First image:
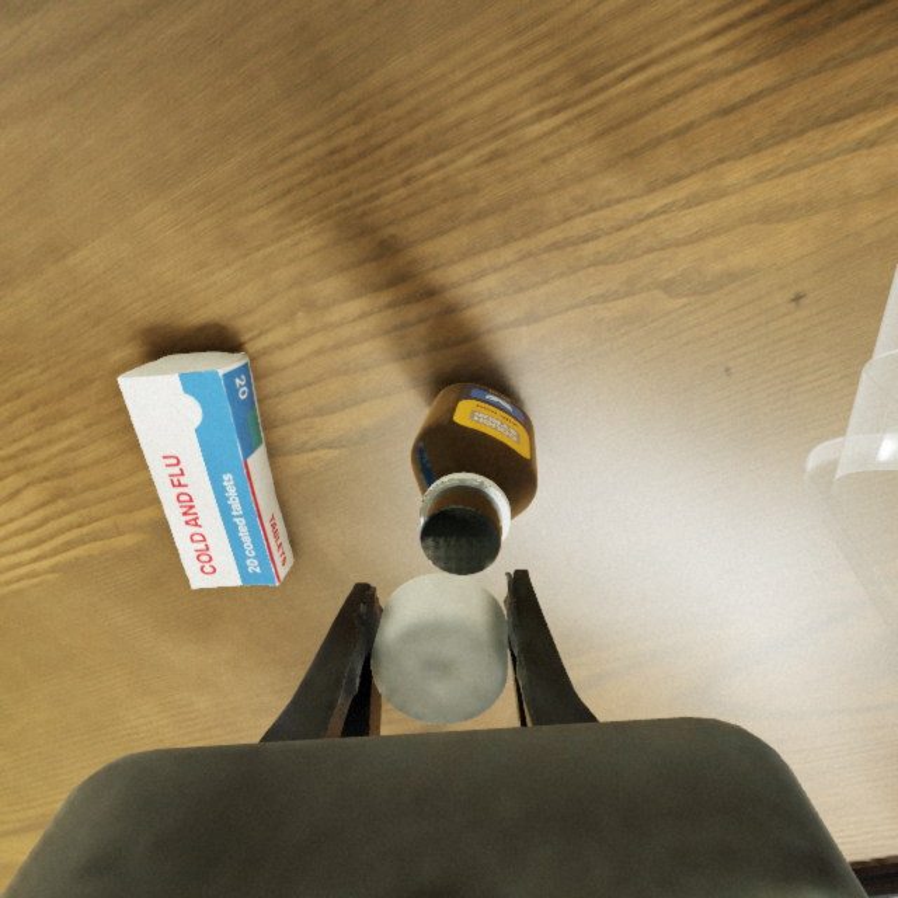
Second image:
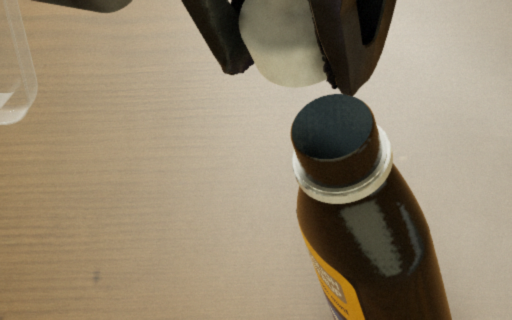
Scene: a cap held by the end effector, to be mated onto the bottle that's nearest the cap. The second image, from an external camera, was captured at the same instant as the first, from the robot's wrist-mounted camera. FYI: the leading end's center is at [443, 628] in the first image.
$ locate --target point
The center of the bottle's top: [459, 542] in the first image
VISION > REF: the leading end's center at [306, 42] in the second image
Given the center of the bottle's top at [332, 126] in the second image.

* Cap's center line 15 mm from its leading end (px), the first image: [438, 671]
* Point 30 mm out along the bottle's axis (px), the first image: [447, 606]
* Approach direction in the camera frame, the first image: [0.12, -0.39, 0.91]
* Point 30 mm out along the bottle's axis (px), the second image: [311, 61]
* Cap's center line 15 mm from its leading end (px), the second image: [289, 10]
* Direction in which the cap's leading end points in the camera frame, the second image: [0.31, 0.54, 0.78]
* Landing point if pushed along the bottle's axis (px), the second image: [332, 125]
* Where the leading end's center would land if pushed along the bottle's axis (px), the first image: [460, 543]

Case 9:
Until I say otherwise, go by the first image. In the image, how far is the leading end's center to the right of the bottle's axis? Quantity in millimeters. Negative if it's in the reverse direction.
0.2

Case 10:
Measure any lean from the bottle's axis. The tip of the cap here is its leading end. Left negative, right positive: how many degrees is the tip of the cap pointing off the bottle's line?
-2°

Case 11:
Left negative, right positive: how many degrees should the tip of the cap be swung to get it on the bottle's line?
2°

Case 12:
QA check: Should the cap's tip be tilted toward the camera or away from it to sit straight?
The tip should be tilted 5° toward the camera.

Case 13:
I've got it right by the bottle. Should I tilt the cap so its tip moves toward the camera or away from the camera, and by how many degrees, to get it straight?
Tip toward the camera, 5°
